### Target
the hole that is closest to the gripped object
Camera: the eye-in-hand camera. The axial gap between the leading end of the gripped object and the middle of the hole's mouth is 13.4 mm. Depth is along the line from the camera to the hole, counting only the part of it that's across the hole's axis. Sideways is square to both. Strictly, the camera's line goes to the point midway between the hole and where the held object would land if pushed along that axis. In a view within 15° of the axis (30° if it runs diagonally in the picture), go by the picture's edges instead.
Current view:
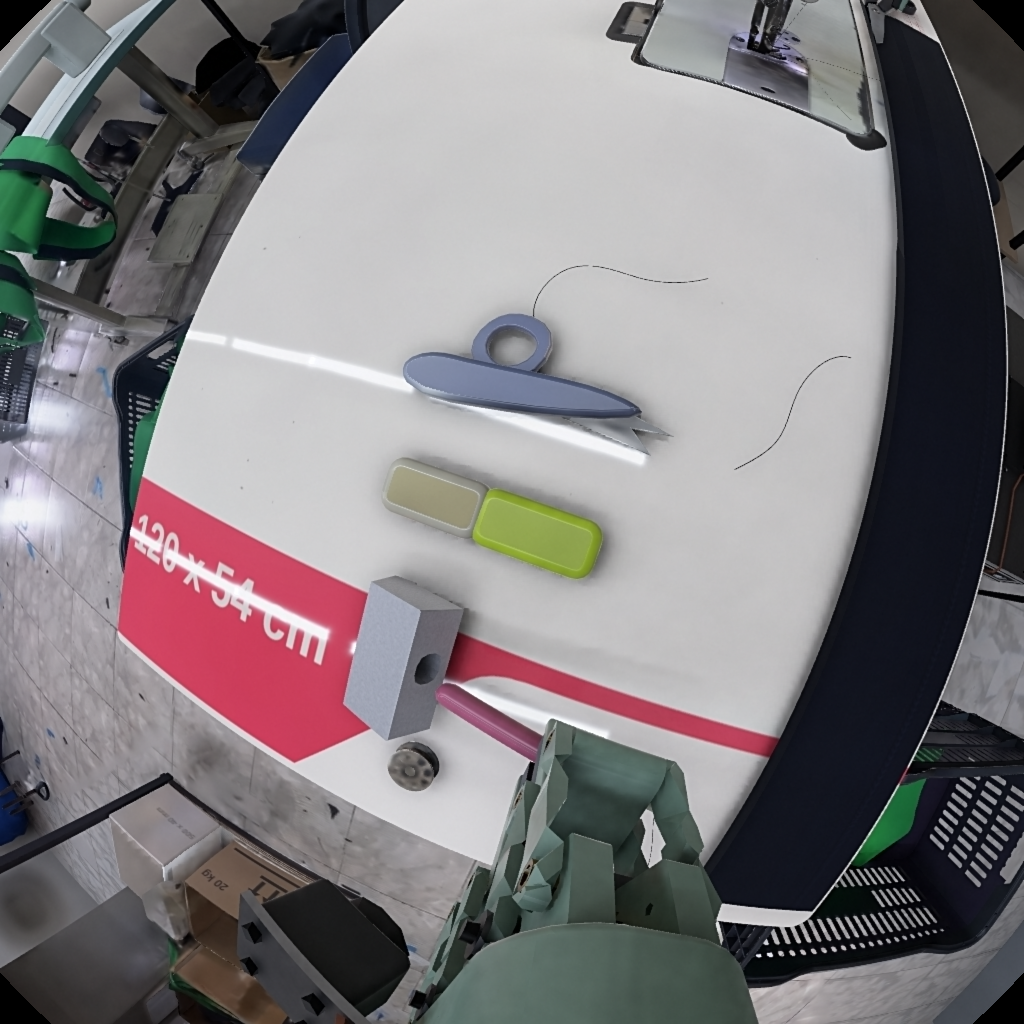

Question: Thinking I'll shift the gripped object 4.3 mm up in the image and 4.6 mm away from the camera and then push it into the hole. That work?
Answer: Not yet. Swing the gripped object's back end 8 degrees towards the camera, pivoting on its leading end. Then make that move, and slide it straight in.
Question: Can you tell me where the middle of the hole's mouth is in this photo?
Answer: (427,669)
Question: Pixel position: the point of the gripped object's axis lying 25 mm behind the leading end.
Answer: (487,718)
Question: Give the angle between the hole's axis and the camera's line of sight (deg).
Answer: 54 degrees
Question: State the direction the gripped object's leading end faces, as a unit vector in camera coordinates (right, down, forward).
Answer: [-0.82, -0.33, 0.46]
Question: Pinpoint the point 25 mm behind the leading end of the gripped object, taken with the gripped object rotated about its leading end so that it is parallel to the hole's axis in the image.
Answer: (484,717)
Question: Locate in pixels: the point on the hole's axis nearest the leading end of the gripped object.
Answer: (449,683)
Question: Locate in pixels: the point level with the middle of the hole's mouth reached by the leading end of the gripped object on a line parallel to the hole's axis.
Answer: (417,673)
